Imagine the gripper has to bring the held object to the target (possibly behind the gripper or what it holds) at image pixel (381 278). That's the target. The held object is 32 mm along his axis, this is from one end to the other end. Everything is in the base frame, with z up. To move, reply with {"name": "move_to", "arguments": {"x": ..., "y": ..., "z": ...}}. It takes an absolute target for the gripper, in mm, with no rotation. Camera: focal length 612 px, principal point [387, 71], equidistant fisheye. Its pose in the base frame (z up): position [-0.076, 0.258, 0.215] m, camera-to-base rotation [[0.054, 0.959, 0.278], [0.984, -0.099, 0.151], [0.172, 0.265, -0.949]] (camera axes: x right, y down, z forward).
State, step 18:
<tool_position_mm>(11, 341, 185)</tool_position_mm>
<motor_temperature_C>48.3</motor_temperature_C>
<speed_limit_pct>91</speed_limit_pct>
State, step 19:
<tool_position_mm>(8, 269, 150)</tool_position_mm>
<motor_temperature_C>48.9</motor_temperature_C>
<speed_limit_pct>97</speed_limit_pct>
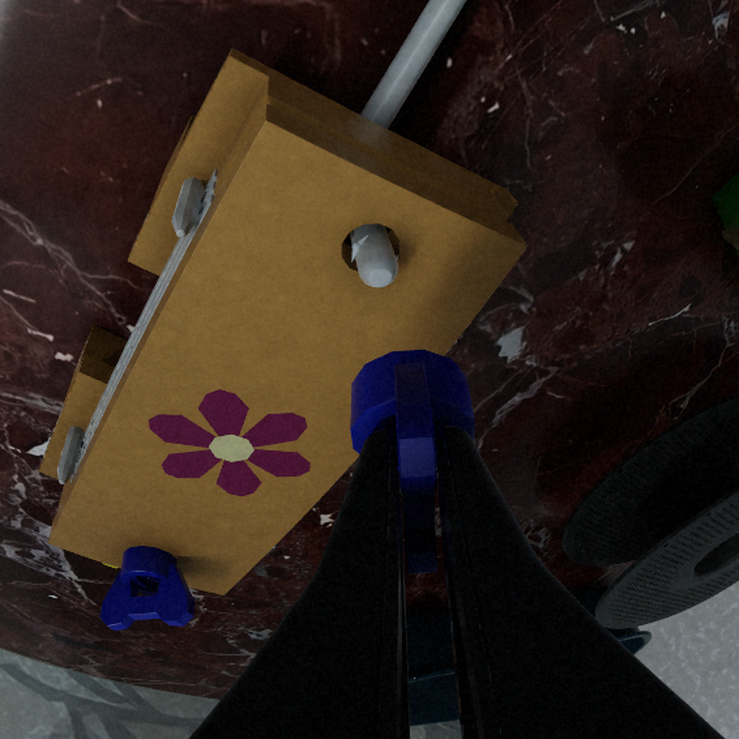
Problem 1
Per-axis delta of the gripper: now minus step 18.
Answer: (-3, -72, -35)
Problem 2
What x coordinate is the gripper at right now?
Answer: 8
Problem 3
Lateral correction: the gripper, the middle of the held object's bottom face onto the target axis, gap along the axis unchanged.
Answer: {"name": "move_to", "arguments": {"x": 4, "y": 269, "z": 150}}
